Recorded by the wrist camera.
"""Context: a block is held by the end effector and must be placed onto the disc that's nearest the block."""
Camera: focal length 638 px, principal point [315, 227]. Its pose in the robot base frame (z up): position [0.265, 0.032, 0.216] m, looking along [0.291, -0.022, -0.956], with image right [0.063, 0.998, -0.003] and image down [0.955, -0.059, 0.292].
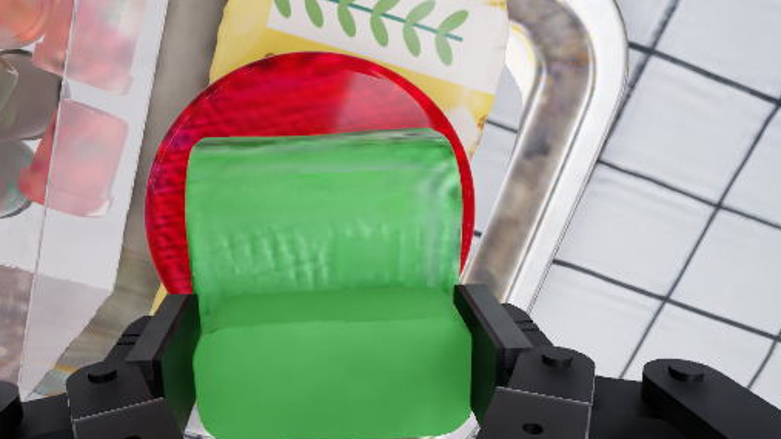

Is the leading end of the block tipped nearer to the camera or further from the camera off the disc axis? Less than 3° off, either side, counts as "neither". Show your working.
Leading end at [320, 242]
50 mm back along its center line: [323, 307]
If it were straight, that would be at [321, 315]
The difference has a component of 7.6 px nearer to the camera
At about 4.3 px/mm, that's 7.6 / 4.3 = 1.8 mm
Its rear end leans asin(1.8 / 50) = 2° that way, so its leading end points further from the camera
Final answer: neither

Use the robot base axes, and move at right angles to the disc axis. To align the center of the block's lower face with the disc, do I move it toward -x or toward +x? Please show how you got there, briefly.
Move to the right ≈ -2.4 mm, along [0.07, 1.00, 0.00]
Move further from the camera ≈ -4.5 mm, along [1.00, -0.07, 0.00]
x: -2.4 × 0.07 + -4.5 × 1.0 = -4.7 mm
Final answer: -x

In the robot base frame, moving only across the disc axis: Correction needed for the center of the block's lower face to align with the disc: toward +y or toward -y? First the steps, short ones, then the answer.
Move to the right ≈ -2.4 mm, along [0.07, 1.00, 0.00]
Move further from the camera ≈ -4.5 mm, along [1.00, -0.07, 0.00]
y: -2.4 × 1.0 + -4.5 × -0.07 = -2.1 mm
Final answer: -y

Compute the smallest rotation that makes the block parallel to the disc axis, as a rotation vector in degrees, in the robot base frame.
[1, 2, 0]

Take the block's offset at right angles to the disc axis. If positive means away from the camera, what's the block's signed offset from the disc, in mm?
+4.5 mm

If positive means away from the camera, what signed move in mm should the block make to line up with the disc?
-4.5 mm

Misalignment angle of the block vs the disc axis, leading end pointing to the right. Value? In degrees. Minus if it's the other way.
-1

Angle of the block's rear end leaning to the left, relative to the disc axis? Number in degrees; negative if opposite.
-1

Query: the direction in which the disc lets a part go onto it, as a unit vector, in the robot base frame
[0.00, 0.00, -1.00]
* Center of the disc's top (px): [312, 224]
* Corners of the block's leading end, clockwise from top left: [199, 137], [432, 126], [431, 338], [218, 347]
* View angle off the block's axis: 16°
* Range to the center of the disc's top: 18.6 cm
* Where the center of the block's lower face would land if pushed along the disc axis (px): [320, 239]
